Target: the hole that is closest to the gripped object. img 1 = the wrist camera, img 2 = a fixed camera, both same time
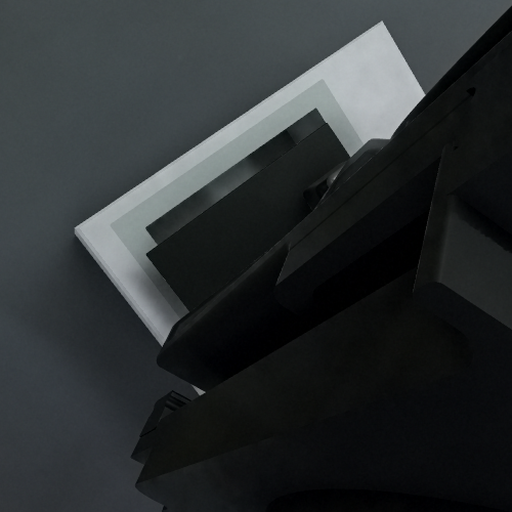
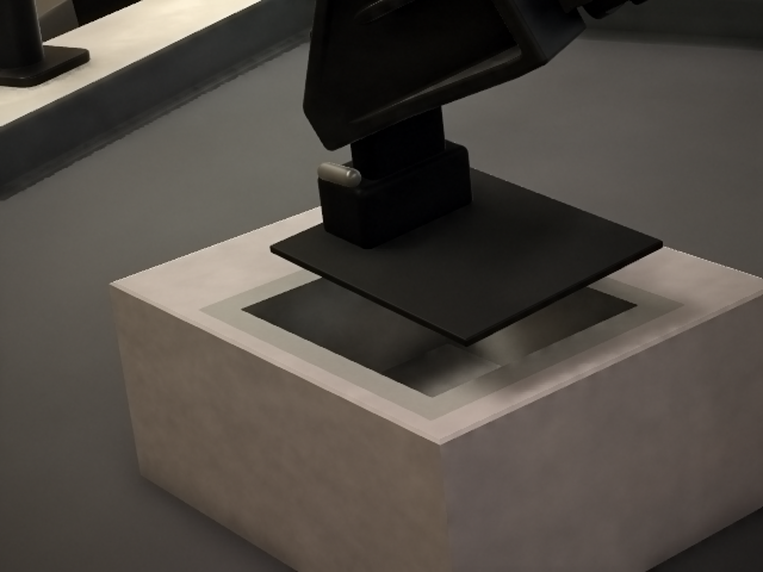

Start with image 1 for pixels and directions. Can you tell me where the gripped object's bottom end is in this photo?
(294, 262)
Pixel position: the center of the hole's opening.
(286, 239)
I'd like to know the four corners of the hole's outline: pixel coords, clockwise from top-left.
(144, 227), (316, 107), (406, 250), (255, 377)
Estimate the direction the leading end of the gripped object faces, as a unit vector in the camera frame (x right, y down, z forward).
[-0.27, 0.01, 0.96]
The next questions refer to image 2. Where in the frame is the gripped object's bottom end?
(462, 250)
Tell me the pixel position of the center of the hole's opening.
(434, 307)
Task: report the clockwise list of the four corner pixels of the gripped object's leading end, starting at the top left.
(269, 252), (459, 168), (664, 247), (466, 348)
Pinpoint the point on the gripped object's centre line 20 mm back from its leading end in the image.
(454, 172)
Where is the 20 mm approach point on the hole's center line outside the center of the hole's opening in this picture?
(427, 229)
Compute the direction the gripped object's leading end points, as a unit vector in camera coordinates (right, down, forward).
[0.11, 0.88, 0.46]
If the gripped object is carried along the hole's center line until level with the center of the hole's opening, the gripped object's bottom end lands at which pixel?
(467, 308)
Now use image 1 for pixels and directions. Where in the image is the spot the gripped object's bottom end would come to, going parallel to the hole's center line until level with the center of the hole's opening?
(278, 262)
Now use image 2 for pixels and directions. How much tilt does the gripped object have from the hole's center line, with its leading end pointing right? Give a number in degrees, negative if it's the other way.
0.5
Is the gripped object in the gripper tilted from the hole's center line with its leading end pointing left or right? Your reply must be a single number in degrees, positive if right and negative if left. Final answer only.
0.5
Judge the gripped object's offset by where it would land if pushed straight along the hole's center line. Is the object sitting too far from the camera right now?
No
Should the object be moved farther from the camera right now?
Yes
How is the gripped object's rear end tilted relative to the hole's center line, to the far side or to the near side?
near side
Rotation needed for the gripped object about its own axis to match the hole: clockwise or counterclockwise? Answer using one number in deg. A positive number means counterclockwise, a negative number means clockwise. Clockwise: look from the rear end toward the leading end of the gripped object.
-0.5
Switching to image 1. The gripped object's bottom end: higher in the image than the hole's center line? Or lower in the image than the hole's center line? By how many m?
0.0076 m lower
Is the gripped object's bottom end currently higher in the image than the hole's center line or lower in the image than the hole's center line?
lower
